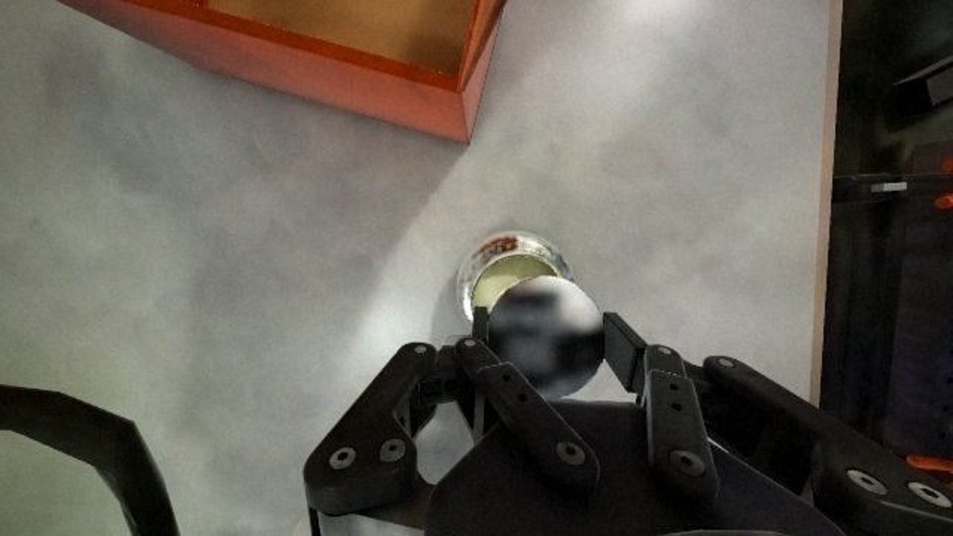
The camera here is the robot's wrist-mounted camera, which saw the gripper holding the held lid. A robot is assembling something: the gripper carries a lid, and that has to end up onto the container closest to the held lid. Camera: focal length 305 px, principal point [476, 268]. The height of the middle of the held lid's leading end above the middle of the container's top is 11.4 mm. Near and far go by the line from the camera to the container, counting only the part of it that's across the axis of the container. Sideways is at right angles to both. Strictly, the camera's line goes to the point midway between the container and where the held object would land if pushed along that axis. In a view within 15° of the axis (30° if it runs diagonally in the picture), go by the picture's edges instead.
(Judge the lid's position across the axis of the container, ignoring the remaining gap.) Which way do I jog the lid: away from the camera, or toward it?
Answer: toward
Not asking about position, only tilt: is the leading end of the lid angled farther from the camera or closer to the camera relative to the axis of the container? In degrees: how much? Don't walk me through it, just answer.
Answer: Farther, 13°
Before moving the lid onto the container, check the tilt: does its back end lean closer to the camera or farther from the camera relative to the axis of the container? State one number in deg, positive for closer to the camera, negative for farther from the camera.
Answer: 13
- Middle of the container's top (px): [520, 304]
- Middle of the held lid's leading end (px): [540, 333]
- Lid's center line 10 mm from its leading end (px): [544, 336]
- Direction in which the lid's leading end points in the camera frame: [0.02, 0.07, 1.00]
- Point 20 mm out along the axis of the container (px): [526, 315]
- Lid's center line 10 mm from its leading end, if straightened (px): [544, 340]
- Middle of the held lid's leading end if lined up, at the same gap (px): [523, 310]
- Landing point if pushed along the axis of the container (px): [537, 326]
